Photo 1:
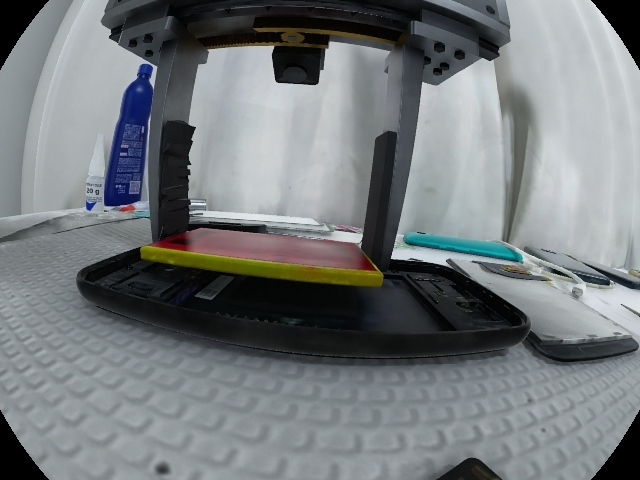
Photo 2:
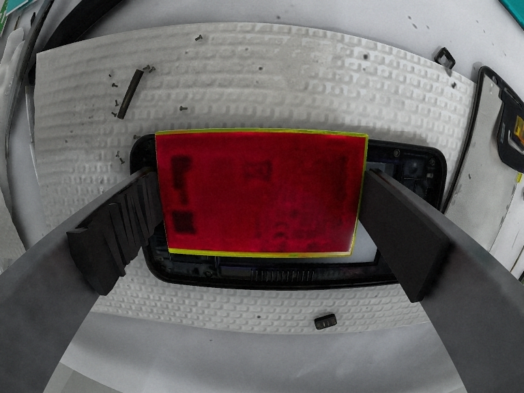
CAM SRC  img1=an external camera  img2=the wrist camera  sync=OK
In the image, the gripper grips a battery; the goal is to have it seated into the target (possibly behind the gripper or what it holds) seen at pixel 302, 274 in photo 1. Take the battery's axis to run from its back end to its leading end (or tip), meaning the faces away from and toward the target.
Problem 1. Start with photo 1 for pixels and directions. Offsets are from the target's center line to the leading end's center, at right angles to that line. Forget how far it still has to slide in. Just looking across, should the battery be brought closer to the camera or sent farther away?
closer
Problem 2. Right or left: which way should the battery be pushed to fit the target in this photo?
It should be pushed to the right.
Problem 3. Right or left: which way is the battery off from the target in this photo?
It's off to the left.
